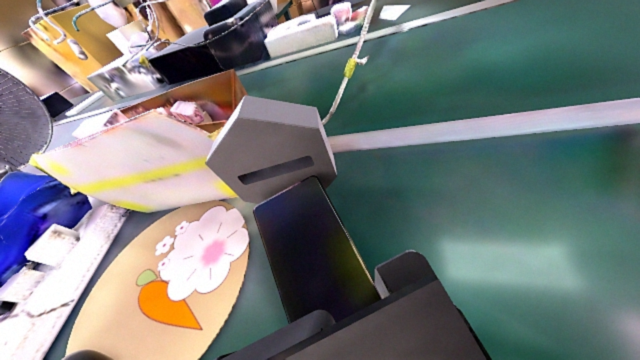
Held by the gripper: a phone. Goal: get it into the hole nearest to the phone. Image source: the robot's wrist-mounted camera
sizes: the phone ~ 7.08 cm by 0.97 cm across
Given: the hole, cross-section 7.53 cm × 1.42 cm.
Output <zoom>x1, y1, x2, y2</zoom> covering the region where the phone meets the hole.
<zoom>170, 130, 400, 360</zoom>
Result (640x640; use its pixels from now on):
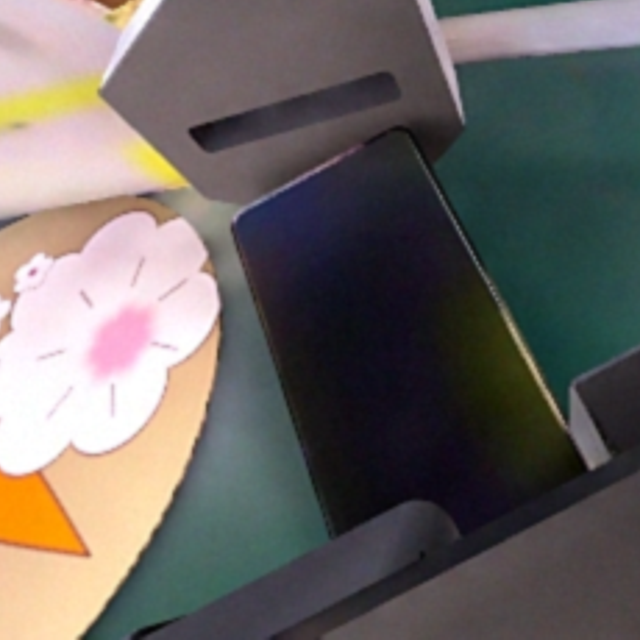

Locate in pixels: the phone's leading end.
(319, 171)

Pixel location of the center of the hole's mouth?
(293, 114)

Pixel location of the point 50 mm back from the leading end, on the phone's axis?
(374, 300)

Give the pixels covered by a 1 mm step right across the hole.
3.0

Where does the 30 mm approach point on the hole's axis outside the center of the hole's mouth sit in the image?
(287, 183)

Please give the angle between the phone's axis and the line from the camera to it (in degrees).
61.0°

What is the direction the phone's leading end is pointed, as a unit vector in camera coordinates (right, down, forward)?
[-0.42, -0.78, 0.47]

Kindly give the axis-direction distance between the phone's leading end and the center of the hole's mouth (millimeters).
11.7 mm

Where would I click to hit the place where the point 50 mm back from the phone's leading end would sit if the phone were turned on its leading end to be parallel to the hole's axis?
(313, 303)

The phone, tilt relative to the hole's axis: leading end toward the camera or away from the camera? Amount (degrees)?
toward, 6.7°

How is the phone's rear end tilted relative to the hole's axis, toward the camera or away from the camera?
away

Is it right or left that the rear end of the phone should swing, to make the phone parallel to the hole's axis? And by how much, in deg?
left, 22.1°

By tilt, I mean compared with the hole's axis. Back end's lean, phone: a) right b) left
a

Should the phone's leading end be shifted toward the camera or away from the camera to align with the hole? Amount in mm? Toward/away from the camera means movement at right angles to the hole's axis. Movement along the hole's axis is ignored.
toward, 16.0 mm
